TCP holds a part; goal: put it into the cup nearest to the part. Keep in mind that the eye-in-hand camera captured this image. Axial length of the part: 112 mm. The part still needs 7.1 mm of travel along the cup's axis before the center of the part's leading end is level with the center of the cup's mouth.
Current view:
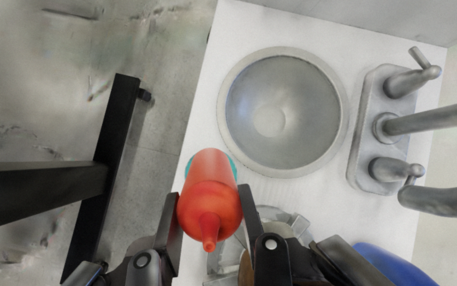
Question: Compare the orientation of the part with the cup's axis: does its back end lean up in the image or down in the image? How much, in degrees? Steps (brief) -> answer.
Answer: Leading end at x=210, y=166
50 mm back along its center line: x=210, y=187
If it were straight, that would be at x=210, y=167
The difference has a component of 20.3 px down in the image
At about 1.51 px/mm, that's 20.3 / 1.51 = 13.4 mm
Its back end leans asin(13.4 / 50) = 16° that way, so its leading end points up in the image
So: down, 16 degrees

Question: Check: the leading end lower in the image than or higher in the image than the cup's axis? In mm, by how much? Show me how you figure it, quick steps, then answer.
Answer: Leading end at x=210, y=166, cup at x=210, y=175
Gap along the axis ≈ 7.1 mm
Pushed straight in, it lands at x=210, y=165
Its miss has a component of 9.4 px up in the image
Scale that way ≈ 1.1 px/mm
Offset = 9.4 / 1.1 = 8.5 mm
So: higher, 8.5 mm

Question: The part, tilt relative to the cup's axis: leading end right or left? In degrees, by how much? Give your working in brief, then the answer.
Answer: Leading end at x=210, y=166
50 mm back along its center line: x=210, y=187
If it were straight, that would be at x=210, y=167
The difference has a component of 0.1 px left
At about 1.5 px/mm, that's 0.1 / 1.5 = 0.1 mm
Its back end leans asin(0.1 / 50) = 0° that way
So: 0 degrees
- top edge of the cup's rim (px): x=210, y=149
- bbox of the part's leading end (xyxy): [191, 147, 229, 184]
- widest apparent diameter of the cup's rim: 51 px
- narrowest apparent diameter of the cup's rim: 51 px
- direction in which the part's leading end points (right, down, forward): [-0.01, -0.21, 0.98]
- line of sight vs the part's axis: 17 degrees
